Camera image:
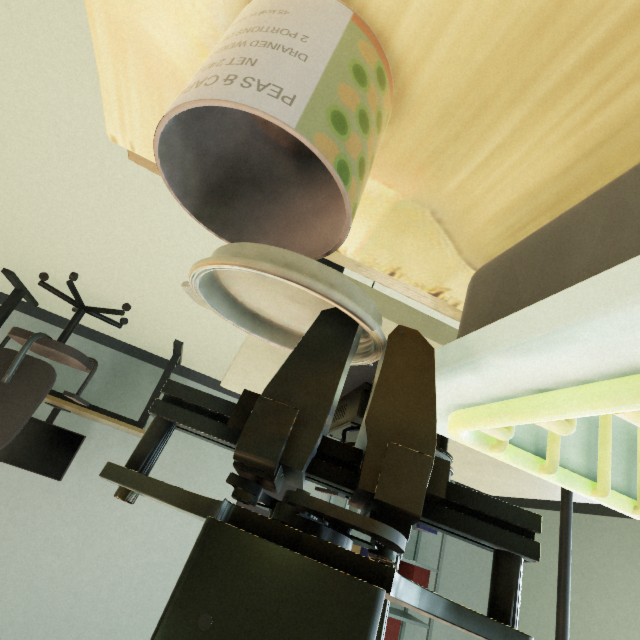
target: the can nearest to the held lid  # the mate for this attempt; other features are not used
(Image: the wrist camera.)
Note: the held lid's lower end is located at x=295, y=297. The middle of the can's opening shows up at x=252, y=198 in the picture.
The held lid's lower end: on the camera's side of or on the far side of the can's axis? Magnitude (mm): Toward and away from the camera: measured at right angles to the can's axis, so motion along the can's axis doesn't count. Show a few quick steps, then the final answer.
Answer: Leading end at x=295, y=297, can at x=252, y=198
Gap along the axis ≈ 18.4 mm
Pushed straight in, it lands at x=312, y=253
Its miss has a component of 22.8 px away from the camera
Scale that way ≈ 1.82 px/mm
Offset = 22.8 / 1.82 = 12.5 mm
=> 12.5 mm to the far side
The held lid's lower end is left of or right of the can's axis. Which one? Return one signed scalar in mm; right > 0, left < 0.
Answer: 24.9
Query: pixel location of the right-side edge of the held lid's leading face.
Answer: x=374, y=334
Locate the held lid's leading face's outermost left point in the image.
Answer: x=210, y=258
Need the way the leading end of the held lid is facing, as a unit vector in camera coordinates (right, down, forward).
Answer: [0.33, -0.87, 0.35]
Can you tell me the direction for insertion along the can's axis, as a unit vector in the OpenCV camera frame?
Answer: [0.30, -0.85, 0.43]
